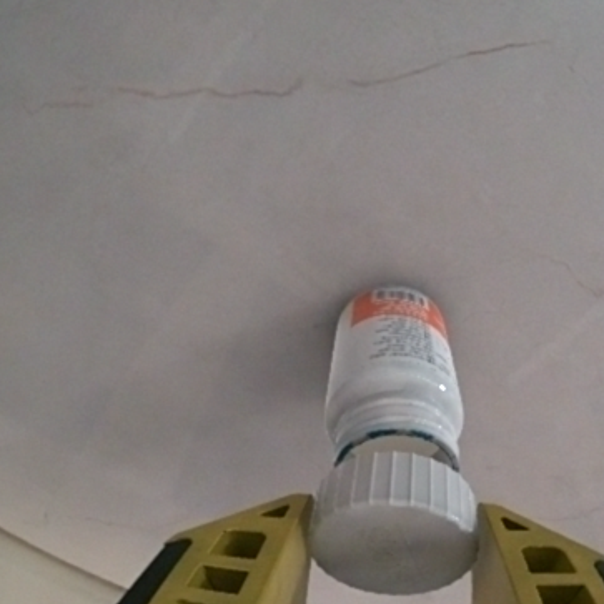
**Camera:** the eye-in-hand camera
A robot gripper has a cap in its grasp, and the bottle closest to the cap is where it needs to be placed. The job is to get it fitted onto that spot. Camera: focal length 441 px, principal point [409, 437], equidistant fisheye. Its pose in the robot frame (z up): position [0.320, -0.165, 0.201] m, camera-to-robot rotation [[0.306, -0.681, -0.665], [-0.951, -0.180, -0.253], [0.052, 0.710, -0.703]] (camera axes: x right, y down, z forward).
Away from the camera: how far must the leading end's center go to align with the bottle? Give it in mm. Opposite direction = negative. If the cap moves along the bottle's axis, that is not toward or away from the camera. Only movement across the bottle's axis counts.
0
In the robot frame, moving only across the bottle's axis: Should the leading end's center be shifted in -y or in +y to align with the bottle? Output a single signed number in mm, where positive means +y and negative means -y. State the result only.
-1
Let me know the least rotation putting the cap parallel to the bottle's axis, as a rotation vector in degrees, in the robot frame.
[6, -2, 0]
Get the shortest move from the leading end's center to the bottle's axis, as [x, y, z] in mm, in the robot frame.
[-0.1, -0.7, 0.0]
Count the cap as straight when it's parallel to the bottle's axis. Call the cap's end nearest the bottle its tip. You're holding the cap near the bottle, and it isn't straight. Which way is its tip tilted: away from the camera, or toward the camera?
away
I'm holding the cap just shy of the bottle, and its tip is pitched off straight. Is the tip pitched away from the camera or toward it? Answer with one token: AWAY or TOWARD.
AWAY
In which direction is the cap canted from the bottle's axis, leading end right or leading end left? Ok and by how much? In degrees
Right, 5°
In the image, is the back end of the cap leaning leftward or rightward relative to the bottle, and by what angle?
Leftward, 5°
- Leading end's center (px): [395, 508]
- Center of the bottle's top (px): [396, 475]
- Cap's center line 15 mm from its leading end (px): [392, 556]
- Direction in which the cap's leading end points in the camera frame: [0.03, -0.66, 0.75]
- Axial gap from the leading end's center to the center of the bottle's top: 12 mm
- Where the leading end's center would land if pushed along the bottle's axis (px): [393, 474]
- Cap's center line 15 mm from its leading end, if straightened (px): [397, 558]
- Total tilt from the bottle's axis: 6°
